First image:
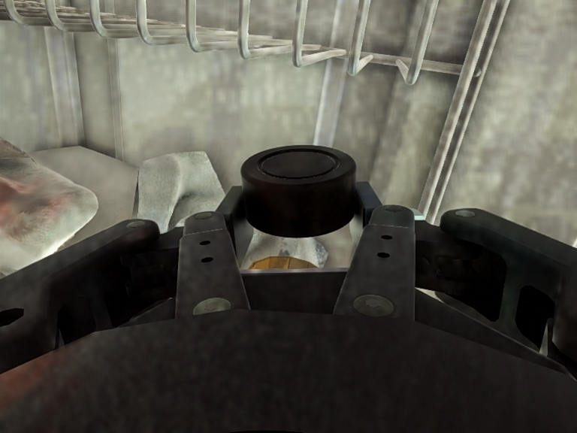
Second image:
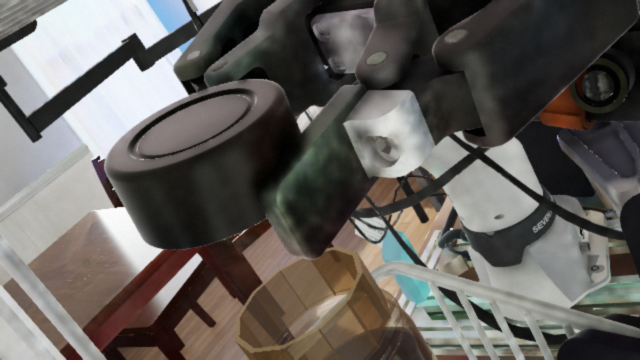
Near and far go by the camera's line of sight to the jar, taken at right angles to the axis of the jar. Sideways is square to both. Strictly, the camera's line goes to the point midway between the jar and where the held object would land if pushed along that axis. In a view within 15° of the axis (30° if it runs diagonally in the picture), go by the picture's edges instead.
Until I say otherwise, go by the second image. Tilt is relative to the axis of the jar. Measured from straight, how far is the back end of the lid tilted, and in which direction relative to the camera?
7°, toward the camera
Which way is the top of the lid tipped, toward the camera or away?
toward
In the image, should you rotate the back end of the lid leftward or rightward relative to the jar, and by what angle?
Leftward, 8°
